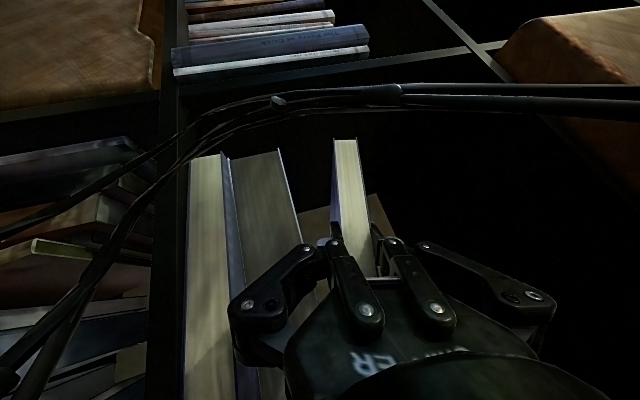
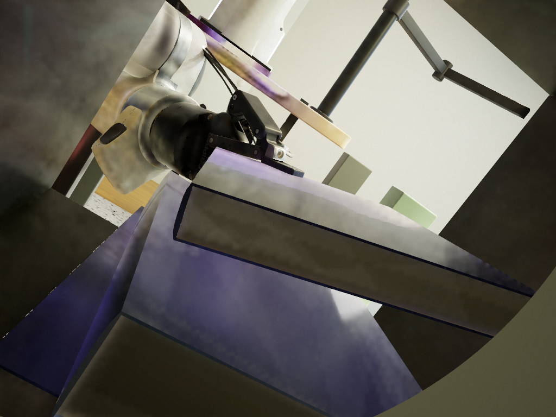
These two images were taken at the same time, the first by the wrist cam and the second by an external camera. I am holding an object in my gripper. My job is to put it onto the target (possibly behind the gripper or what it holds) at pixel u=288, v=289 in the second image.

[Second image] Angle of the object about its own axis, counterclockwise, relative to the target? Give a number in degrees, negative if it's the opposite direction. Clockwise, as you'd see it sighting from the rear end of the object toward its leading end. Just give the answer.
-5.8
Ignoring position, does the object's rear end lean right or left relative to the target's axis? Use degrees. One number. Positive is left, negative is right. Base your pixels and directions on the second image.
+15.5
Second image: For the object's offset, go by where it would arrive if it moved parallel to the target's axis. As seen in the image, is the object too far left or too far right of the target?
Too far left
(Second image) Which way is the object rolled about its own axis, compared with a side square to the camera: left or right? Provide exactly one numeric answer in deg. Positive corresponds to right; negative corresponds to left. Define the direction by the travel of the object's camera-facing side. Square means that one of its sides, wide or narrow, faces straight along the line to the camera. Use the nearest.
+14.4
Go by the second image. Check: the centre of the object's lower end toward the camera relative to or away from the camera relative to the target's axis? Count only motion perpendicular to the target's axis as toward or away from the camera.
away
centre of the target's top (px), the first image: (305, 255)
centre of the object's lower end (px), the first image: (334, 246)
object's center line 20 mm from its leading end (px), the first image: (348, 245)
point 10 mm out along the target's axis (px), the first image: (312, 253)
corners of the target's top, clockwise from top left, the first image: (278, 145), (340, 386), (321, 317), (294, 215)
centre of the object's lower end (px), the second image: (317, 232)
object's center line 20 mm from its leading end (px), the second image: (327, 205)
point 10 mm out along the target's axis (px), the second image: (297, 277)
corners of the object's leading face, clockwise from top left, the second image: (207, 172), (378, 229), (536, 352), (171, 239)
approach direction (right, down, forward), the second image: [-0.57, 0.80, 0.16]
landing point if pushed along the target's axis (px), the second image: (283, 278)
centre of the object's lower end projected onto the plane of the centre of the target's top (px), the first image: (305, 254)
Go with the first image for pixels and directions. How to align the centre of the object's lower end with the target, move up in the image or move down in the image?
down
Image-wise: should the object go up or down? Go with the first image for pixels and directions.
Down
